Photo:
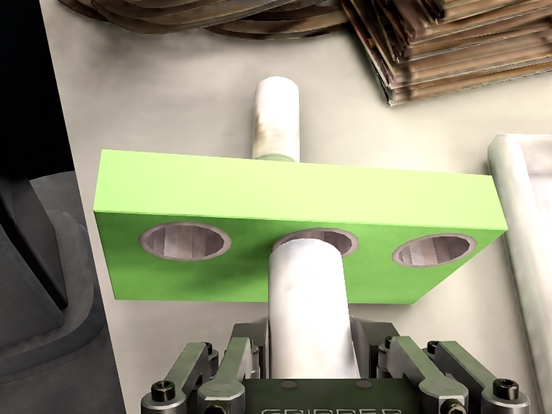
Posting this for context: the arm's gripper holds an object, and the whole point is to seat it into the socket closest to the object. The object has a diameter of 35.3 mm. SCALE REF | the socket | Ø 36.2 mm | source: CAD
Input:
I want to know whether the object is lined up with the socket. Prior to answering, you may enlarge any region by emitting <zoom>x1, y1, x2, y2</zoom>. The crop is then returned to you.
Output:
<zoom>170, 164, 420, 414</zoom>
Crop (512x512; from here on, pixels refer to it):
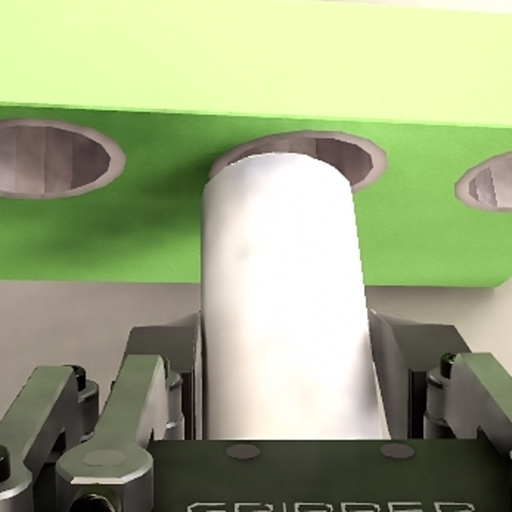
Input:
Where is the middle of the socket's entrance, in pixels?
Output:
[298, 171]
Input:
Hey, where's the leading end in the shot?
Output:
[275, 192]
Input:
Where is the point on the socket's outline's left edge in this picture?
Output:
[223, 177]
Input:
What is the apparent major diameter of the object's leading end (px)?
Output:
145
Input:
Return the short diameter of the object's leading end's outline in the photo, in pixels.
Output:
83
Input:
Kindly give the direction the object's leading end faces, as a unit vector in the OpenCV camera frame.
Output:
[-0.02, -0.76, 0.65]
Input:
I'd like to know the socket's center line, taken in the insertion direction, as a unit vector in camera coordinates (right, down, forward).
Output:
[-0.05, -0.87, 0.49]
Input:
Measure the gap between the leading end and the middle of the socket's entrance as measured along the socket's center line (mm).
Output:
7.4
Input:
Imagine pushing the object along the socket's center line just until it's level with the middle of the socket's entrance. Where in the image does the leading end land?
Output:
[273, 164]
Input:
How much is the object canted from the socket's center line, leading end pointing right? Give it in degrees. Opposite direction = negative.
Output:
1
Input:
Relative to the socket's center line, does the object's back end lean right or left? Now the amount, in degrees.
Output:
1 degree left
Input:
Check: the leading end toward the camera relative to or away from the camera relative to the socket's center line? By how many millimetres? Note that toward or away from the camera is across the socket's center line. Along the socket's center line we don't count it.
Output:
5.1 mm toward
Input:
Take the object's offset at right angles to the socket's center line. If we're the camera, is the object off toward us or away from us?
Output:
toward us
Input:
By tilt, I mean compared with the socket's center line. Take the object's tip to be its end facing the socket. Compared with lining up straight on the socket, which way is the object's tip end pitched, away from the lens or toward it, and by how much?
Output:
Away from the lens, 11°
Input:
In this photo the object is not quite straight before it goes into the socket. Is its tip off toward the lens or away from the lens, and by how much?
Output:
Away from the lens, 11°
